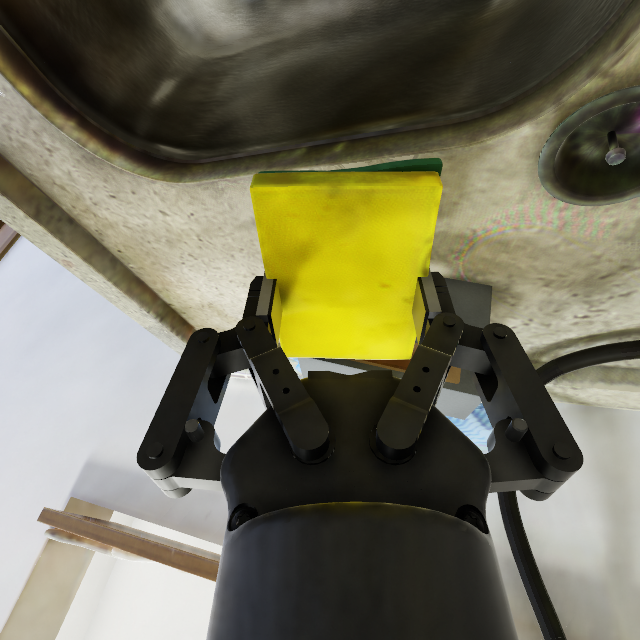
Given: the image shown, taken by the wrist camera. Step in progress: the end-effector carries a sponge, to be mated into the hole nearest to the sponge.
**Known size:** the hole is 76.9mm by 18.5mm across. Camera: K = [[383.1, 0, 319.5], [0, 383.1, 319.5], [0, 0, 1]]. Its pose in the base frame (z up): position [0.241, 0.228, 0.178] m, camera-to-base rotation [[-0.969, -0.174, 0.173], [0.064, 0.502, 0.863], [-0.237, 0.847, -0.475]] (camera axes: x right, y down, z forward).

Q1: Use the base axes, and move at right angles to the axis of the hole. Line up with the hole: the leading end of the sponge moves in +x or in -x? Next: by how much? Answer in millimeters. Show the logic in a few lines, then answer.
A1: Move right ≈ 24.5 mm, along [-1.00, 0.00, -0.09]
Move away from the camera ≈ 8.8 mm, along [0.09, 0.00, -1.00]
x: 24.5 × -1.0 + 8.8 × 0.09 = -23.7 mm
=> 23.7 mm -x

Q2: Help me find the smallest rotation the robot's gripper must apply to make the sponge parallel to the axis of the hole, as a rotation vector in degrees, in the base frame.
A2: [-13, 0, -2]

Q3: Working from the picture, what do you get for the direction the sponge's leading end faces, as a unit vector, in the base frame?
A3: [-0.04, 0.97, 0.22]

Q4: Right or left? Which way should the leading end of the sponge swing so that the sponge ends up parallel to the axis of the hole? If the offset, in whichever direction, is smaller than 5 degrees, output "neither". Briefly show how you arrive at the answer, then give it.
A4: Leading end at [345, 349]
50 mm back along its center line: [345, 287]
If it were straight, that would be at [345, 305]
The difference has a component of 2.0 px left
At about 2.02 px/mm, that's 2.0 / 2.02 = 1.0 mm
Its tail end leans asin(1.0 / 50) = 1° that way, so its leading end points right
=> neither

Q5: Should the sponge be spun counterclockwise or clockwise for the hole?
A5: Clockwise

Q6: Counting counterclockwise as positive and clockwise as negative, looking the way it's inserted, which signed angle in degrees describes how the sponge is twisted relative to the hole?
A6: 13°

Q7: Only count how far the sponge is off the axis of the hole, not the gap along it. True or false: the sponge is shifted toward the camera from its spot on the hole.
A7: True

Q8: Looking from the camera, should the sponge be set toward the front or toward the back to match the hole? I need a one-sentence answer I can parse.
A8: It should be set toward the back.

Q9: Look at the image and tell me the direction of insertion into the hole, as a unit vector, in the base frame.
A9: [0.00, 1.00, 0.00]

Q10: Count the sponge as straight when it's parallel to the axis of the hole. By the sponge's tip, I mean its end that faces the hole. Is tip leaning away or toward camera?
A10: toward

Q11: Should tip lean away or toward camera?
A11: away

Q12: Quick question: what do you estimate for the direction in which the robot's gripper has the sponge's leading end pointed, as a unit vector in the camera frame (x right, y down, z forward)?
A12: [0.05, 0.68, 0.73]

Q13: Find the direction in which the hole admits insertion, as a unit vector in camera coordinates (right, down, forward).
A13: [0.06, 0.50, 0.86]

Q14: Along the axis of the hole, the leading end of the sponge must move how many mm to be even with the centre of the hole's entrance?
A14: 16.7 mm

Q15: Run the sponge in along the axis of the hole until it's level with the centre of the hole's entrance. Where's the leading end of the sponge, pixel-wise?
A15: [346, 361]
